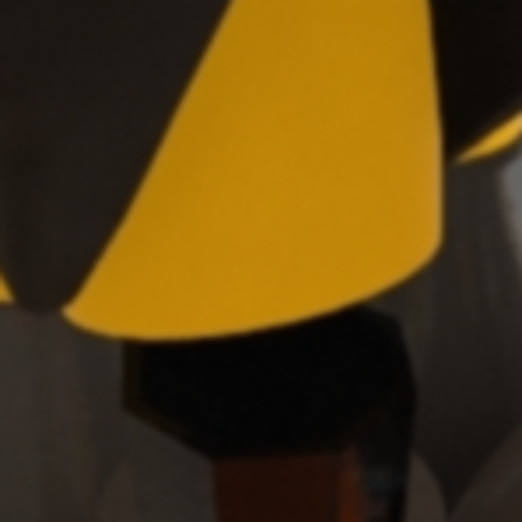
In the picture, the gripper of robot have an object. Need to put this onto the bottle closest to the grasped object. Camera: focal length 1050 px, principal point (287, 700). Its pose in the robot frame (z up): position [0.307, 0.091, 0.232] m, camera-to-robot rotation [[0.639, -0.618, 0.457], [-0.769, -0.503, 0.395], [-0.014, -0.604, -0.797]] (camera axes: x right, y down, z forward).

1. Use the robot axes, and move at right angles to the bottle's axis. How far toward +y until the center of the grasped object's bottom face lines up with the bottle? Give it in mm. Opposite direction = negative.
-2.9

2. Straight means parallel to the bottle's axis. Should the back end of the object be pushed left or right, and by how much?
Right, 8°

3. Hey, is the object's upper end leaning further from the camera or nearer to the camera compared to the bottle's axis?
Further

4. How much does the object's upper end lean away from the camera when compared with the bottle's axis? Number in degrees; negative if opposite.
13

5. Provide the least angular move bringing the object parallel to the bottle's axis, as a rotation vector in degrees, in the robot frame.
[15, -5, 0]

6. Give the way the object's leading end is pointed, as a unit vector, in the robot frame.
[-0.08, -0.26, -0.96]

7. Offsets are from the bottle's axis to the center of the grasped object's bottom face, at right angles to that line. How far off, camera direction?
3.2 mm too far from the camera.

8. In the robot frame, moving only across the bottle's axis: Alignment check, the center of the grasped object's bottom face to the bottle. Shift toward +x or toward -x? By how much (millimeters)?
-x, 1.8 mm

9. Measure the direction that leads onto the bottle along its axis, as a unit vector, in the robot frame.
[0.00, 0.00, -1.00]

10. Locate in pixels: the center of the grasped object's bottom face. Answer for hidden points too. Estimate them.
(248, 261)

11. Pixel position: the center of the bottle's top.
(265, 363)

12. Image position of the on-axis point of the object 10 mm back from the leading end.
(220, 106)

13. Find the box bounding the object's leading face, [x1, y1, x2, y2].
[60, 199, 441, 338]

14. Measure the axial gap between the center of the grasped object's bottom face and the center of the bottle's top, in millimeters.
6.3 mm

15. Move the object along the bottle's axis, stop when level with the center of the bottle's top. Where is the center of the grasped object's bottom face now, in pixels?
(251, 338)
